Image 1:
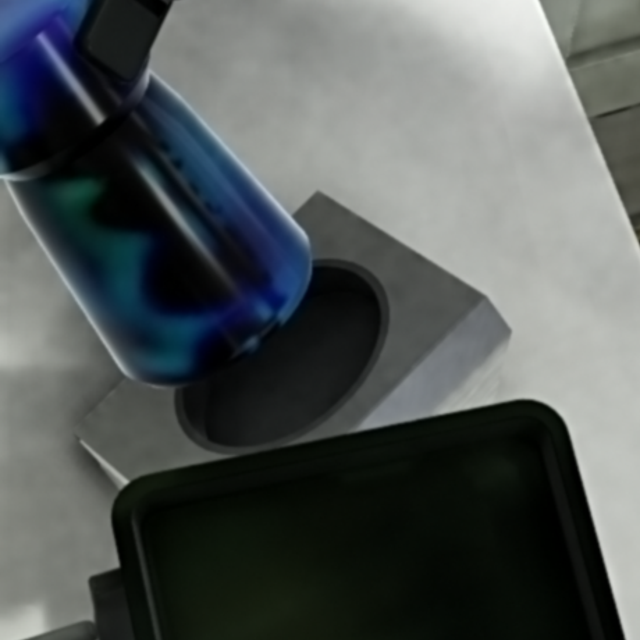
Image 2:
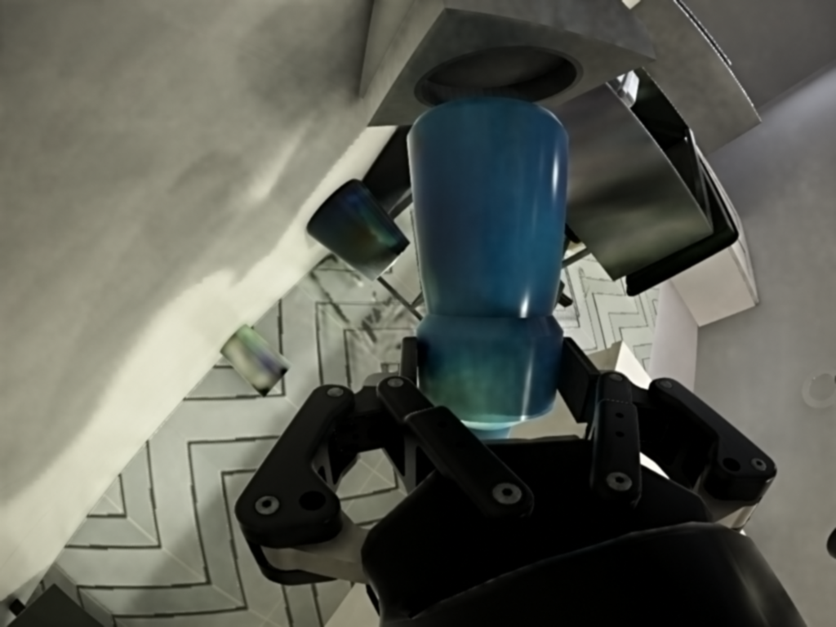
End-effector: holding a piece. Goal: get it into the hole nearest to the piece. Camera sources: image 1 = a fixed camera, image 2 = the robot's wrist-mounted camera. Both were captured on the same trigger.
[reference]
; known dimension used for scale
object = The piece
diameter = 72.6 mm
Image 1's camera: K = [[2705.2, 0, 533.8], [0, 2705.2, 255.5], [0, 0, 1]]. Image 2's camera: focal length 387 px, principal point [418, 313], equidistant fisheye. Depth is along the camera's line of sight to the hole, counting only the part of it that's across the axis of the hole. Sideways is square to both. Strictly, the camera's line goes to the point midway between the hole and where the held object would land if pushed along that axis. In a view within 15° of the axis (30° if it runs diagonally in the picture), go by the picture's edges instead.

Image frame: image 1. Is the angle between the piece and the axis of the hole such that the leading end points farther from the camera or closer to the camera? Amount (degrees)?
closer, 10 degrees
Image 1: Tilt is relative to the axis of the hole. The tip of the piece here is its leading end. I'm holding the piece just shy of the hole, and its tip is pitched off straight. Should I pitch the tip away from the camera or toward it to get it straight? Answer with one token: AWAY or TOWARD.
AWAY
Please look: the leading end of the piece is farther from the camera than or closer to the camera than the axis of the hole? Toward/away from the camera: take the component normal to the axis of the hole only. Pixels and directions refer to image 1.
farther
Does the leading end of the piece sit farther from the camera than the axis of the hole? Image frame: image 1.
yes
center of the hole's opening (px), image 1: [280, 354]
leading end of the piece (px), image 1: [222, 313]
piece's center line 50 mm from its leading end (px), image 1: [134, 198]
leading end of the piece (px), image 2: [487, 130]
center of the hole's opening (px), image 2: [499, 84]
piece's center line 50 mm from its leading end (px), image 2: [490, 236]
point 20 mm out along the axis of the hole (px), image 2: [507, 123]
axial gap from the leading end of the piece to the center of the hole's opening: 22 mm
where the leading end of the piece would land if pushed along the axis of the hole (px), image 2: [479, 87]
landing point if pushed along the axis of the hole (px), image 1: [257, 355]
